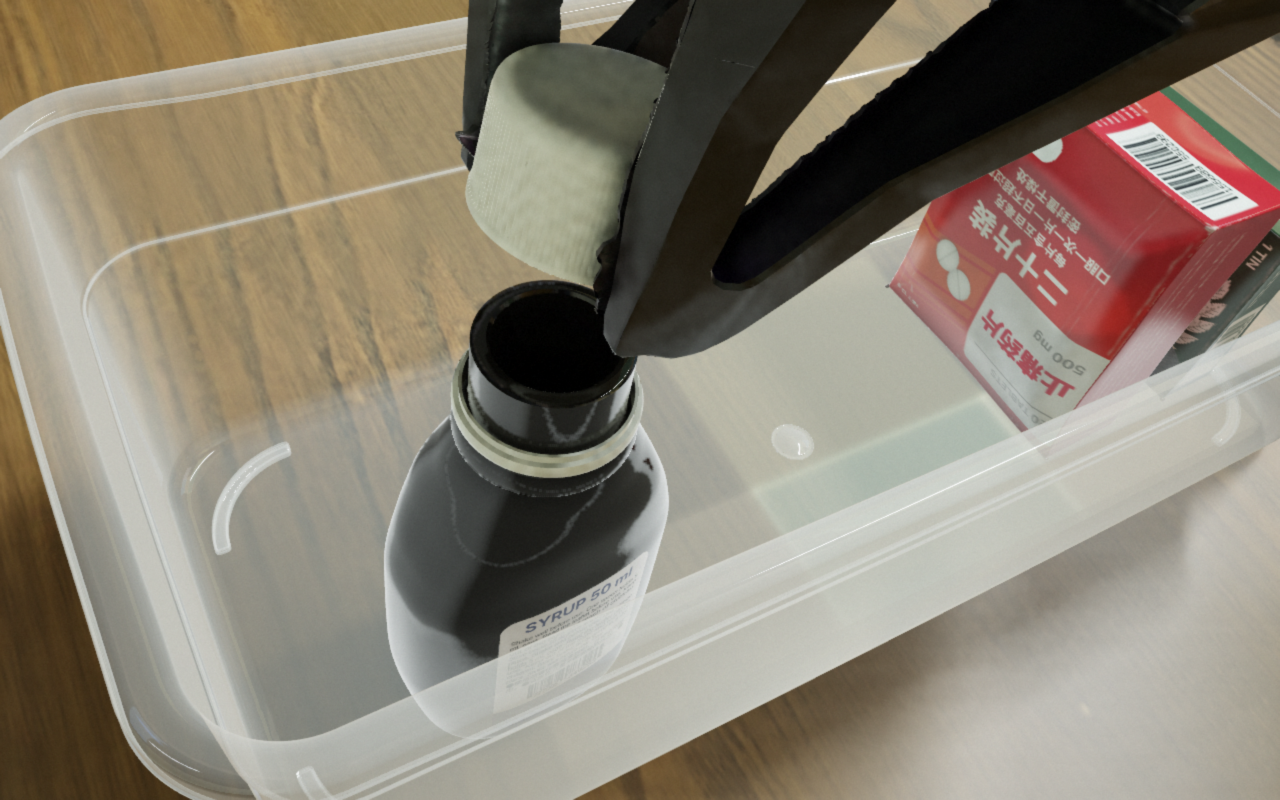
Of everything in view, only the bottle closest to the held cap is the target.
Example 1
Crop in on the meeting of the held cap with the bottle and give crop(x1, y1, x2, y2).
crop(310, 0, 880, 570)
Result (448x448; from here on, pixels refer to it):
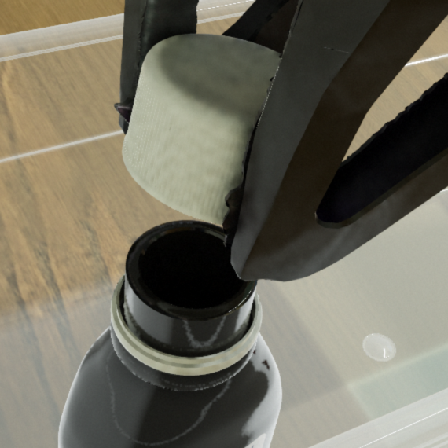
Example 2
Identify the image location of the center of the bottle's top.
[192, 266]
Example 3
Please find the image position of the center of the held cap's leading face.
[216, 170]
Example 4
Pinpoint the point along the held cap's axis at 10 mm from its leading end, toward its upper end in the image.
[233, 113]
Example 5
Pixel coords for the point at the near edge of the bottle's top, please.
[185, 319]
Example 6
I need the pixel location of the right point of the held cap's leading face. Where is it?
[307, 193]
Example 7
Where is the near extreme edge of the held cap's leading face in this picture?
[212, 224]
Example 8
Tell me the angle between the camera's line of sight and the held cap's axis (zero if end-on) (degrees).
59
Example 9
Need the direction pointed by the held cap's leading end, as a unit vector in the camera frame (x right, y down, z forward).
[-0.27, 0.73, 0.63]
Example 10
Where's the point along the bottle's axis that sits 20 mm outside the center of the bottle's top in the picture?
[203, 186]
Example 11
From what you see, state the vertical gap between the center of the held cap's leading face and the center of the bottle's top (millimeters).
26.7
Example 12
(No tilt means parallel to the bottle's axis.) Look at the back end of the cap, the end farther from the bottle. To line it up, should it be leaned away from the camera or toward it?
Toward it
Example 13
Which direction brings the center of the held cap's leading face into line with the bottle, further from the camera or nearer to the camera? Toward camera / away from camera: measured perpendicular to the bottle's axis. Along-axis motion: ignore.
further
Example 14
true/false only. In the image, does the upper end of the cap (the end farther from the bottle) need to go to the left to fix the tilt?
true
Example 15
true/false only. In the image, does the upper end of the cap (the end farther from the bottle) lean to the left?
false
